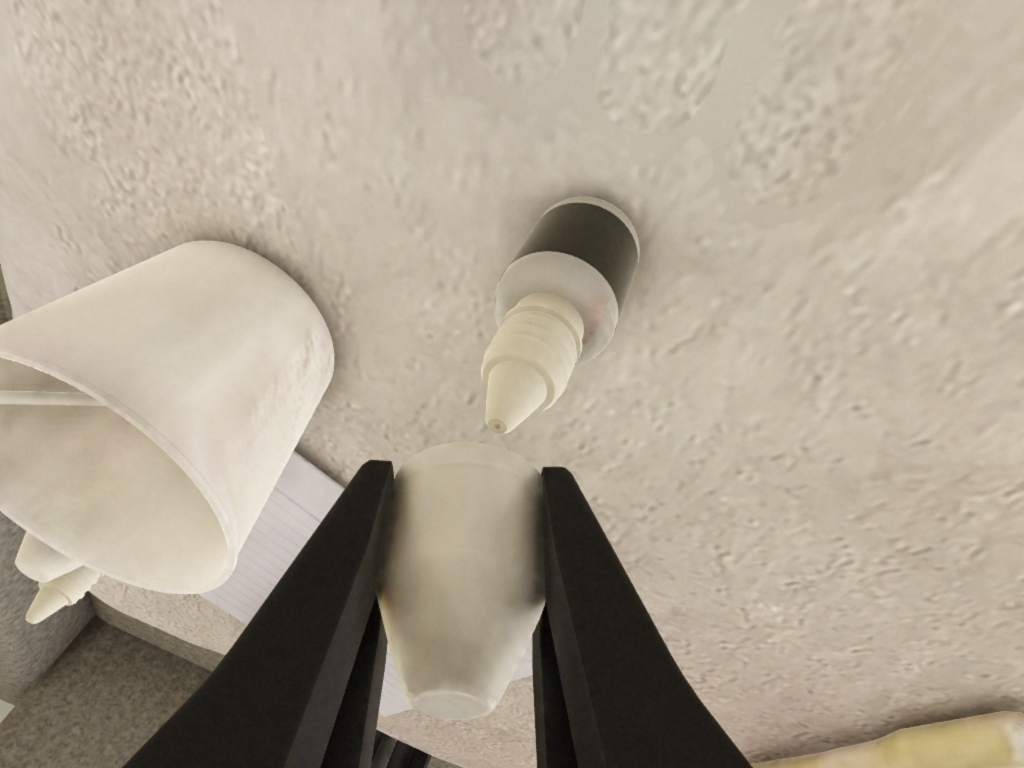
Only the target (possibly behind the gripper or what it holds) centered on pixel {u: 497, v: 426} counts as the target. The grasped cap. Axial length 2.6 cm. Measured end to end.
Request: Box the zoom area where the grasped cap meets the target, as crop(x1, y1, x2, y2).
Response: crop(210, 338, 640, 768)
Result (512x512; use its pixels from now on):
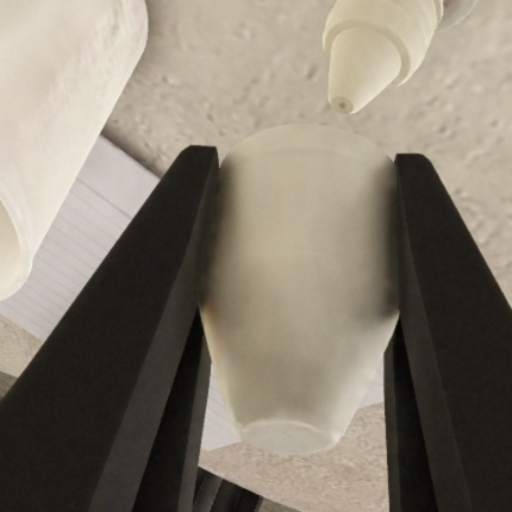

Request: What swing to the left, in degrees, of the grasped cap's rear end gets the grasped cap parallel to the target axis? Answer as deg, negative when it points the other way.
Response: 15

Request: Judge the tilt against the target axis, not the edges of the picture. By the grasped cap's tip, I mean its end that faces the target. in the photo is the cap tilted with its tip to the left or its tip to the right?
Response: left

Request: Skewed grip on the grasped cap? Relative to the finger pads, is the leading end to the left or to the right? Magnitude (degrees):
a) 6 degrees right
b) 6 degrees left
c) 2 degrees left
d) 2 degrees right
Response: d
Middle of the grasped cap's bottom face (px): (310, 184)
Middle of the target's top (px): (342, 105)
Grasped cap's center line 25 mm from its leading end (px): (287, 427)
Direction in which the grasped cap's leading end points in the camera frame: [0.03, -0.67, 0.74]
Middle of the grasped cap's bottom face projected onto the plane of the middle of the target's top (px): (345, 106)
